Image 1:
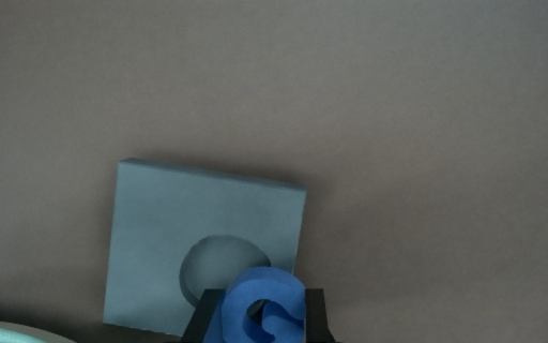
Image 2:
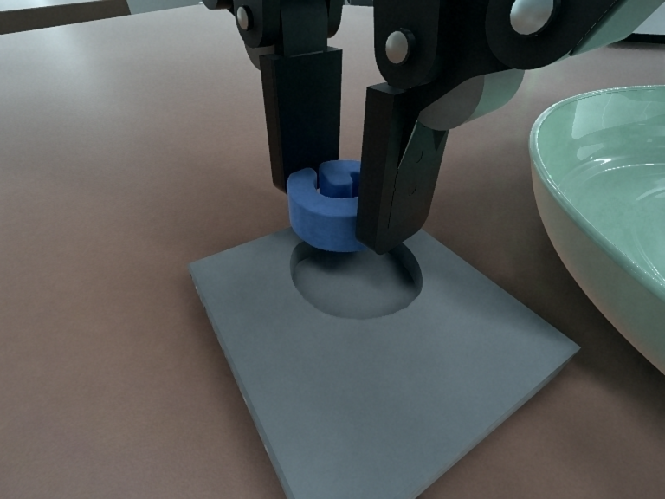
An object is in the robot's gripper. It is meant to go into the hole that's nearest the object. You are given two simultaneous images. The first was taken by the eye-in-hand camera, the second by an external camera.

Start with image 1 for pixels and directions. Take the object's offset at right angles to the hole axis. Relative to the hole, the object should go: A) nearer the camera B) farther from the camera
A
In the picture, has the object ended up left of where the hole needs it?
No
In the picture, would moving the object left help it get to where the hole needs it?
Yes
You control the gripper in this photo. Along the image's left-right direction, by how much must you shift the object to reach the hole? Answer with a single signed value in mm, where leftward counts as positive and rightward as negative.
+17.8 mm
